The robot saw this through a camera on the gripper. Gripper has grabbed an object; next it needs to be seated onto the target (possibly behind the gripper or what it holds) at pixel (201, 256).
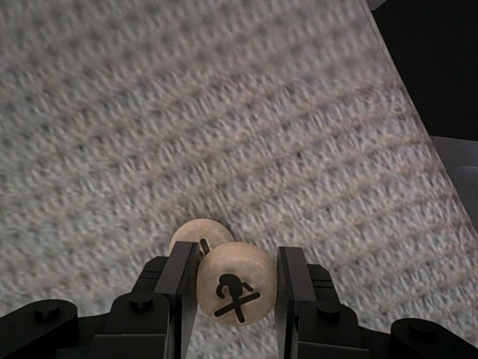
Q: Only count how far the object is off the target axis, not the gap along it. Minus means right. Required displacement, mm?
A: 13.0 mm

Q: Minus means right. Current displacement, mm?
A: -13.0 mm

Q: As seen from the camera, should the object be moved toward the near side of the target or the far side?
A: far

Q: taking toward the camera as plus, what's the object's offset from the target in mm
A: +5.2 mm

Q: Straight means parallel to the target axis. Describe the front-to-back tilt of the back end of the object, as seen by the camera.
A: Leaning away from the camera
